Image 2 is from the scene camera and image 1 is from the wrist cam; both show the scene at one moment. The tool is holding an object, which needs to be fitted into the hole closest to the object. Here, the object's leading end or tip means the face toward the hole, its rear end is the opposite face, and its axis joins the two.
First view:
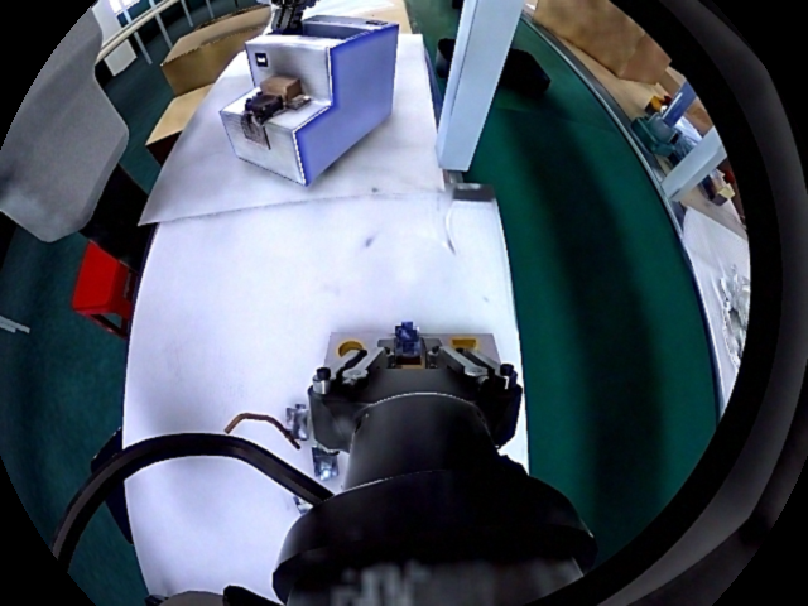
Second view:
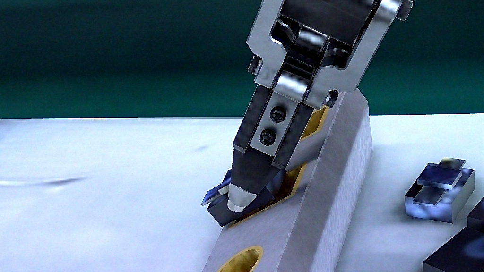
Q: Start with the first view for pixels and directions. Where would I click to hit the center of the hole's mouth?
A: (409, 351)
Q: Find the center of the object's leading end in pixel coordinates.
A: (407, 345)
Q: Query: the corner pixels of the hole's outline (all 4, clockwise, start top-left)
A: (396, 338), (420, 339), (422, 365), (396, 365)
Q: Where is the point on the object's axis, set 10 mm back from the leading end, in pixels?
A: (407, 337)
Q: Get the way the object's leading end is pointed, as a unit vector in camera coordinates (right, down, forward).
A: [-0.03, 0.75, 0.66]
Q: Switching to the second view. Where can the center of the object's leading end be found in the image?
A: (254, 199)
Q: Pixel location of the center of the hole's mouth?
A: (268, 195)
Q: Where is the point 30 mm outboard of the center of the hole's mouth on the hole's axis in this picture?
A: (218, 134)
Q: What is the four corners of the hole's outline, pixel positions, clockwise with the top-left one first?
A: (247, 194), (302, 165), (290, 195), (234, 224)
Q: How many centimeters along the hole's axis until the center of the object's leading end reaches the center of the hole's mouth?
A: 0.17 cm
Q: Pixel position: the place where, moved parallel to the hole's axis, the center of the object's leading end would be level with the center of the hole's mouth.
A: (257, 202)
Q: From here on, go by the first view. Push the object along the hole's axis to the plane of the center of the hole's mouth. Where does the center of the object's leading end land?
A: (407, 346)
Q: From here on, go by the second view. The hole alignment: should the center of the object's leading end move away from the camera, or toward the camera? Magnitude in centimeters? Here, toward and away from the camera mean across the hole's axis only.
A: Toward, 0.16 cm
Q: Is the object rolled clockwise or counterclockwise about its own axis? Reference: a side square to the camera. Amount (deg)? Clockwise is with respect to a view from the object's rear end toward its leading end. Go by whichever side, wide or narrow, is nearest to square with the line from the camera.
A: Clockwise, 32 deg
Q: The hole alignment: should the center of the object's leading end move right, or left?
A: Right
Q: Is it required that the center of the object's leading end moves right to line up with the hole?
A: Yes
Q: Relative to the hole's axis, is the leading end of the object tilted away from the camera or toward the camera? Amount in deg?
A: 0 deg
